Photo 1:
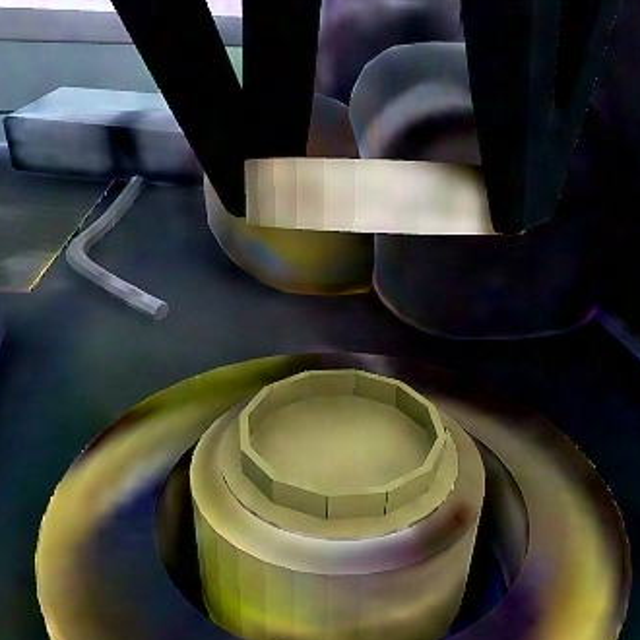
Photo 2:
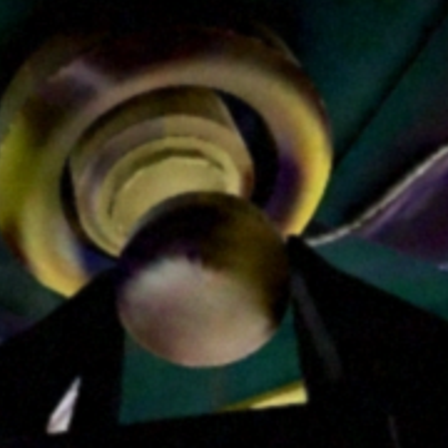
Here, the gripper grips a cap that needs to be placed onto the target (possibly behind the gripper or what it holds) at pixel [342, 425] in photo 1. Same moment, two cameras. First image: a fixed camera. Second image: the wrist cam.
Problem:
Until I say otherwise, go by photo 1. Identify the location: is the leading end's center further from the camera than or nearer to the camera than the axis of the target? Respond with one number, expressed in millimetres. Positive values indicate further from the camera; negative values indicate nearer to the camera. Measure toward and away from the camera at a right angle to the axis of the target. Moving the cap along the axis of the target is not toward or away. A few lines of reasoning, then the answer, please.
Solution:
Photo 1: leading end at [386, 227], target at [342, 425]
Photo 2: leading end at [204, 270], target at [173, 209]
Let g be the gap along the axis, d the offset away from photo 1's camera, and s the offset to the right in photo 1
s ≈ 4.8 mm
In photo 1 it looks 29.2 mm out along the axis: 0.79 g + 0.61 d - 0.01 s = 29.2
In photo 2 it looks 15.7 mm out along the axis: 0.63 g - 0.71 d - 0.3 s = 15.7
Solving: g = 33.0 mm, d = 5.2 mm
So: +5.2
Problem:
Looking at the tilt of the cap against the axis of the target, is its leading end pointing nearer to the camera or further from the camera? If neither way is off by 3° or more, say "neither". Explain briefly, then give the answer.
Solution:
If it were straight, the cap would be seen about 67° from end-on
It's seen about 88° from end-on
Its rear end leans 88 - 67 = 21° further from the camera, so its leading end points nearer to the camera
So: Nearer
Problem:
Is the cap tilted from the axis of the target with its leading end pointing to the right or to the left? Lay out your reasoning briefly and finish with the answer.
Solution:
Leading end at [386, 227]
10 mm back along its center line: [388, 155]
If it were straight, that would be at [391, 159]
The difference has a component of 3.3 px to the left
At about 7.12 px/mm, that's 3.3 / 7.12 = 0.5 mm
Its rear end leans asin(0.5 / 10) = 3° that way, so its leading end points to the right
So: Right
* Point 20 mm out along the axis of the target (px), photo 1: [348, 319]
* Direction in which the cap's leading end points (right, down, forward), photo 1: [-0.03, 0.97, 0.26]
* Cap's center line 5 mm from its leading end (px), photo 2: [204, 280]
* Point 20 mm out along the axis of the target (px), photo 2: [189, 257]
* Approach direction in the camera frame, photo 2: [-0.32, -0.47, 0.82]
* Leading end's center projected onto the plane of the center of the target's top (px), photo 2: [176, 188]
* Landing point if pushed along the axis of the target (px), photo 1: [372, 408]
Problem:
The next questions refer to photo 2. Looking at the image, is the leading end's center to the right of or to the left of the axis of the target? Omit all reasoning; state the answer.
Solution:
Right
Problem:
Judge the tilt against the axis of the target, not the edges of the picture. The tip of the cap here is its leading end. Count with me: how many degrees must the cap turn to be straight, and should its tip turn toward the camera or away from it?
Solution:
18 degrees, toward the camera.
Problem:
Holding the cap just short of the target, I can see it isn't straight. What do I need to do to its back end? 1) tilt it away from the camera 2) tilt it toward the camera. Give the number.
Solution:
1
